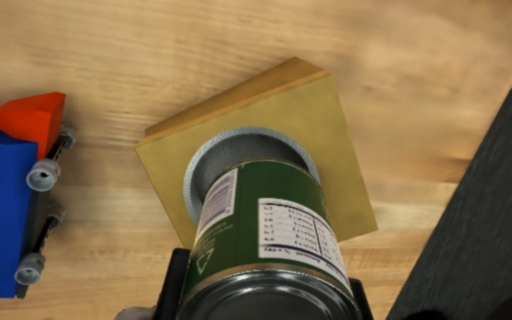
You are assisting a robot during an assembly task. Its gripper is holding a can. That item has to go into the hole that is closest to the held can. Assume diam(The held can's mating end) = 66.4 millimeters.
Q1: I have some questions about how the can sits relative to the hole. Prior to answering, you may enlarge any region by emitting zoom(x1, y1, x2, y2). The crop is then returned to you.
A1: zoom(120, 30, 410, 320)
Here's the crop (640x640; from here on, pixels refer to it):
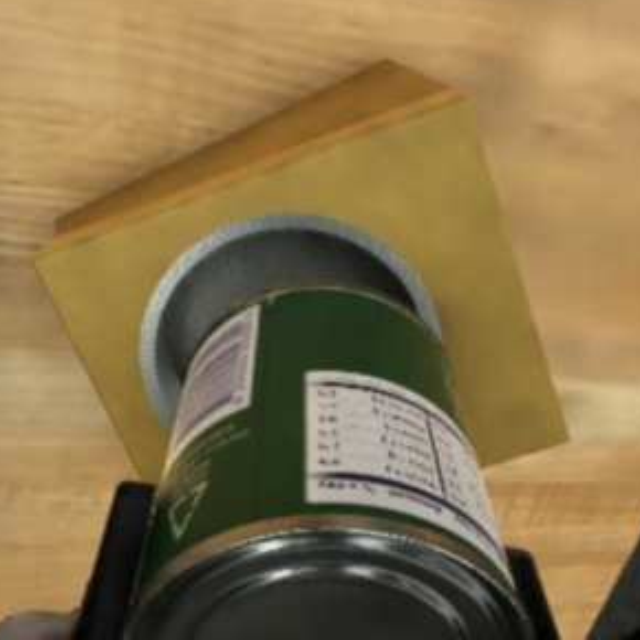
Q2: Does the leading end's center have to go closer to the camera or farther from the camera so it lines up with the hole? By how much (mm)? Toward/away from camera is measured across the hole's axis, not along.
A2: Closer, 6 mm
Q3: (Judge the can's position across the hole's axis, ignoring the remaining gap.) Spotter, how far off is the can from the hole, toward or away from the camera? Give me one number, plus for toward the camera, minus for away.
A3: -6 mm
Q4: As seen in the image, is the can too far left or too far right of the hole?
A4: Too far right
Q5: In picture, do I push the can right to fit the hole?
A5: No
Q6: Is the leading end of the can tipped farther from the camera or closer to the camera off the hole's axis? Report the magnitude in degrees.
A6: Closer, 9.5°
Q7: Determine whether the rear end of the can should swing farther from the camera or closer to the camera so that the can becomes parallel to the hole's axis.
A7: Closer
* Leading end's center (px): [318, 398]
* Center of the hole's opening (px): [290, 360]
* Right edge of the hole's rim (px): [427, 364]
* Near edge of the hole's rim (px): [293, 228]
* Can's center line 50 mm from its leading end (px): [322, 557]
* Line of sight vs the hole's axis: 23.9°
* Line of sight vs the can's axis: 36.3°
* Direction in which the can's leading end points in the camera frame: [0.00, -0.47, 0.88]
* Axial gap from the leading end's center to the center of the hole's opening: 8 mm
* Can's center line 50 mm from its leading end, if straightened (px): [320, 522]
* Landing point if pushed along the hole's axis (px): [317, 384]
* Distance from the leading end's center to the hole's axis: 9 mm
